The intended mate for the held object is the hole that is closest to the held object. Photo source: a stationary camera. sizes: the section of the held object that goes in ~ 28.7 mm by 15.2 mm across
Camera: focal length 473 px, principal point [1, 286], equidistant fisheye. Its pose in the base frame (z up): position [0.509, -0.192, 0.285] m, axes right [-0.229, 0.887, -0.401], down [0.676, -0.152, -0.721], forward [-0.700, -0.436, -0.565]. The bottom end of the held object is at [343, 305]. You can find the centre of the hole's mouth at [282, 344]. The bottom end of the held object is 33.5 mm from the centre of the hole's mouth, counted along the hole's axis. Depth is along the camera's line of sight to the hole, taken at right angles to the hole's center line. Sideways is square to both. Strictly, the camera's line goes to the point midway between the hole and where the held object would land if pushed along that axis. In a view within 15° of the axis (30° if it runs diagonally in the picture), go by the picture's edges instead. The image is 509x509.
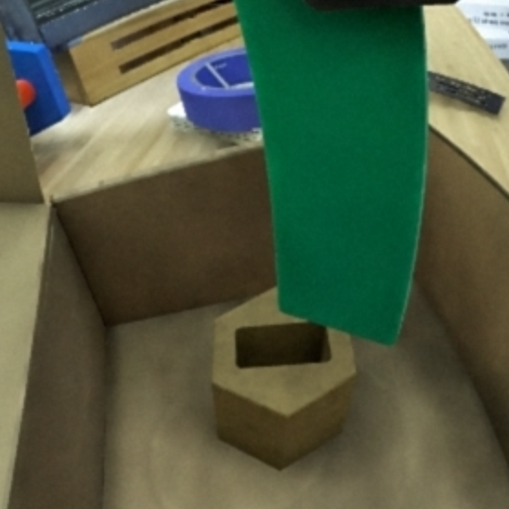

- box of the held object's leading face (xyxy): [275, 268, 408, 349]
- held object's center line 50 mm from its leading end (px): [343, 83]
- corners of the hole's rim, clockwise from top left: [234, 327], [325, 320], [332, 361], [235, 368]
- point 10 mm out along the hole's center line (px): [282, 321]
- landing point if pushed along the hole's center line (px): [330, 392]

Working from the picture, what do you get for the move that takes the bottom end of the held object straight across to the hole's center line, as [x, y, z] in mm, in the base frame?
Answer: [-19.3, -11.0, 0.0]

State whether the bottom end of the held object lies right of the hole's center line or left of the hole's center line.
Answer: right

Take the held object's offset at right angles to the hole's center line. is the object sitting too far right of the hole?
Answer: yes

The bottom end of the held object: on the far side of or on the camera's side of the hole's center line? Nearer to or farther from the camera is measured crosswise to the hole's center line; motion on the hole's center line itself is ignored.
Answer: camera's side

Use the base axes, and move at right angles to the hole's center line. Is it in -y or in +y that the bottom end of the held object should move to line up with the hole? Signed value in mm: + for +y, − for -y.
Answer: -11.0

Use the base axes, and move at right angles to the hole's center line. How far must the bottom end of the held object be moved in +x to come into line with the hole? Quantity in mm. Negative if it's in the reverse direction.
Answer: -19.3

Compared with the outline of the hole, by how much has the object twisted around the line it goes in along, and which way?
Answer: Clockwise, 28°.

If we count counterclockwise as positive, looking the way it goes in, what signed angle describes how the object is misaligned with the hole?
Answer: -28°

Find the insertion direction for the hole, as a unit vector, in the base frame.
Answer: [0.00, 0.00, -1.00]

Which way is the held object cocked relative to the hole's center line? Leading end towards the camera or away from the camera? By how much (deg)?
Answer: 0°
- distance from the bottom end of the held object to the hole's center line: 22.2 mm
